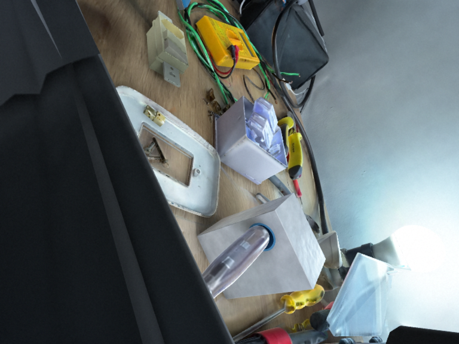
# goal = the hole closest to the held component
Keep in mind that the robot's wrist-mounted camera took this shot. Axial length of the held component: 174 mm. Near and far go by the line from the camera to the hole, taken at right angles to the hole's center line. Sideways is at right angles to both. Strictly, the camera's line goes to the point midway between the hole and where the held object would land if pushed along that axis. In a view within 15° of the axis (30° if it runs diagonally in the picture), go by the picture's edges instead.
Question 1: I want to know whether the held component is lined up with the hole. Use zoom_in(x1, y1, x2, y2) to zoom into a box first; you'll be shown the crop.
zoom_in(190, 190, 290, 290)
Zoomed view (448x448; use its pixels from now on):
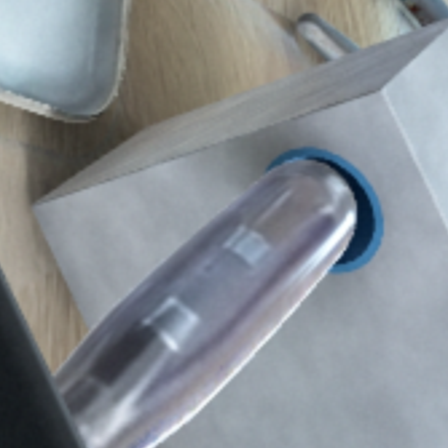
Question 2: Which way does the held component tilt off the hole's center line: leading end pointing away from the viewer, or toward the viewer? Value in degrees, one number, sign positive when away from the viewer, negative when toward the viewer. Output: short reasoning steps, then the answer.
Leading end at [317, 199]
50 mm back along its center line: [153, 359]
If it were straight, that would be at [152, 365]
The difference has a component of 4.3 px toward the viewer
At about 5.58 px/mm, that's 4.3 / 5.58 = 0.8 mm
Its rear end leans asin(0.8 / 50) = 1° that way, so its leading end points away from the viewer
Answer: +1
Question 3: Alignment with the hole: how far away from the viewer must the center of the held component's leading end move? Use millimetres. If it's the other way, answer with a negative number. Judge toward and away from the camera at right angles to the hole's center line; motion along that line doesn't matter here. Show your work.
Leading end at [317, 199], hole at [319, 210]
Gap along the axis ≈ 3.5 mm
Pushed straight in, it lands at [326, 190]
Its miss has a component of 19.3 px toward the viewer
Scale that way ≈ 4.87 px/mm
Offset = 19.3 / 4.87 = 4.0 mm
Answer: +4.0
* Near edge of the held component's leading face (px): [344, 172]
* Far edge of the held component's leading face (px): [292, 225]
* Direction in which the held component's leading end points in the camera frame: [0.52, -0.20, 0.83]
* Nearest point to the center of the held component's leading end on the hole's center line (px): [310, 220]
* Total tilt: 1 degree
